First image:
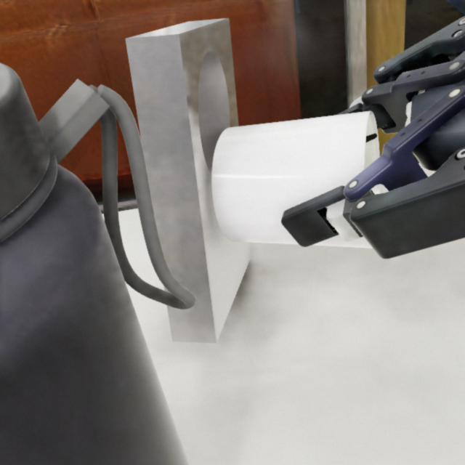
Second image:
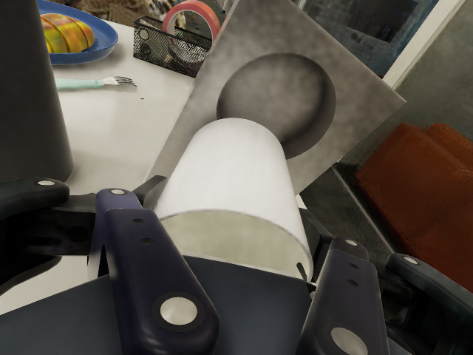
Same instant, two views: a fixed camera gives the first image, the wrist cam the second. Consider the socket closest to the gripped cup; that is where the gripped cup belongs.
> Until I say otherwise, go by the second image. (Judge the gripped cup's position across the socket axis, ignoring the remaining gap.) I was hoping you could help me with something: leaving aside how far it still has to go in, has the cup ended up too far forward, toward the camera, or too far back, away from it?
back
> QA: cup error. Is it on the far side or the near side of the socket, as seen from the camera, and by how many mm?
Far side, 27.9 mm
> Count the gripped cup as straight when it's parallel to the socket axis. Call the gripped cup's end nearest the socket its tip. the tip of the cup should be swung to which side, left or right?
left
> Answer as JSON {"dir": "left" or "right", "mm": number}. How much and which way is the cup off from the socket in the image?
{"dir": "left", "mm": 28.0}
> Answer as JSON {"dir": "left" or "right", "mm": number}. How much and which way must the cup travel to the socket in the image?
{"dir": "right", "mm": 28.0}
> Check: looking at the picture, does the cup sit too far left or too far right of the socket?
Too far left
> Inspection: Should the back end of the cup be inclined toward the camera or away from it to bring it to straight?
The back end should be inclined 6° away from the camera.
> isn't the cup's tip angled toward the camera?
no
